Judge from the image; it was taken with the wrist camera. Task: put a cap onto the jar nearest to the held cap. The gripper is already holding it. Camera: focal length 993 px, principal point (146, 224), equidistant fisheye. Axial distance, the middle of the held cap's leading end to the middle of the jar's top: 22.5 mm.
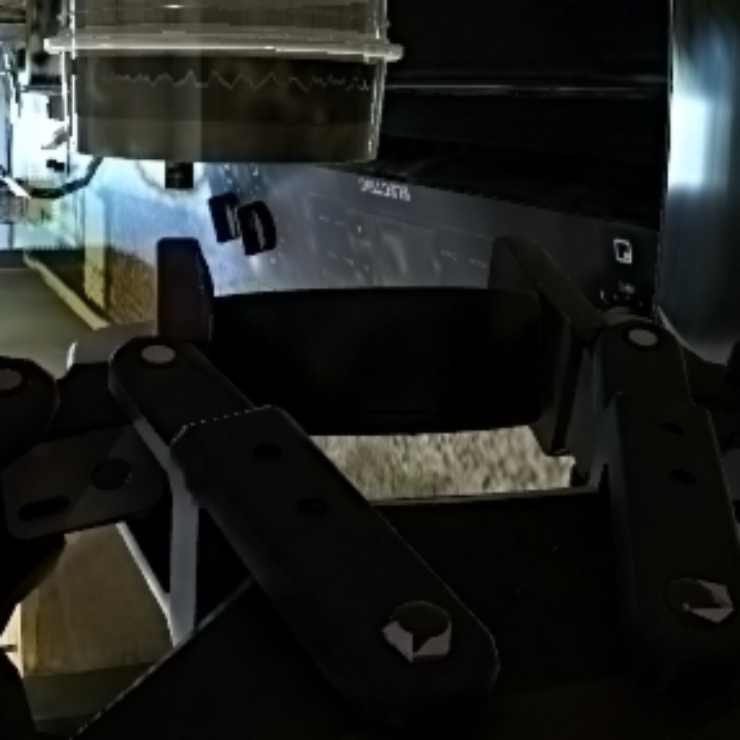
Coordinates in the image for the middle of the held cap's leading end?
(365, 301)
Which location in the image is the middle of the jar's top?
(221, 152)
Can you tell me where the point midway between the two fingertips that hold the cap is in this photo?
(345, 287)
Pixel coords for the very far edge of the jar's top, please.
(231, 143)
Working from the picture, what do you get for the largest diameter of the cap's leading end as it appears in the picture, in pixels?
348 px
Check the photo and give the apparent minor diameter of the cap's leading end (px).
25 px
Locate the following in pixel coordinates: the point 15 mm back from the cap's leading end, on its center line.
(366, 397)
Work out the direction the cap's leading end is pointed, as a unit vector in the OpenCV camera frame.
[0.01, -0.99, 0.15]
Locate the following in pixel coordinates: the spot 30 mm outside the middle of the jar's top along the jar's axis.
(216, 338)
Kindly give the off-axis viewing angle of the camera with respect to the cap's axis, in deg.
86.1°
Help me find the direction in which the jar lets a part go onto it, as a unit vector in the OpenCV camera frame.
[0.01, -0.99, -0.14]
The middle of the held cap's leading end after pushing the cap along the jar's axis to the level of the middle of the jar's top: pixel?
(372, 157)
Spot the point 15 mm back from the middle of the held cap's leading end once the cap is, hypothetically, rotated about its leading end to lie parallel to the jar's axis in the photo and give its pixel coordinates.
(360, 392)
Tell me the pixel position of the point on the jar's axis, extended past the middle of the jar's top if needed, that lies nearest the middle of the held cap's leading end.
(217, 293)
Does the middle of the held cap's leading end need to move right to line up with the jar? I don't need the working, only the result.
no
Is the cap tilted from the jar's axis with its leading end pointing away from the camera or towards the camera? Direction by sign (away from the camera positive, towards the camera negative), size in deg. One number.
16.1
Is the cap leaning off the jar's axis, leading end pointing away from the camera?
yes
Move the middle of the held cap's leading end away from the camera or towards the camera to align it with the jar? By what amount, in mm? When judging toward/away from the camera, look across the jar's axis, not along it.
Hard to tell from this view: probably between 0.0 mm and 17.0 mm away. A closer look or another angle would help.
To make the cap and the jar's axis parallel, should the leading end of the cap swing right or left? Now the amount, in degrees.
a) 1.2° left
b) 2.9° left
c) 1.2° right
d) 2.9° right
d
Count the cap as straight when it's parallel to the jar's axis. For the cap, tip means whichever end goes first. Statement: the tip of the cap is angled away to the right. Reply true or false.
false
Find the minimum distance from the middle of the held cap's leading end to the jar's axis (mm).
23.6 mm
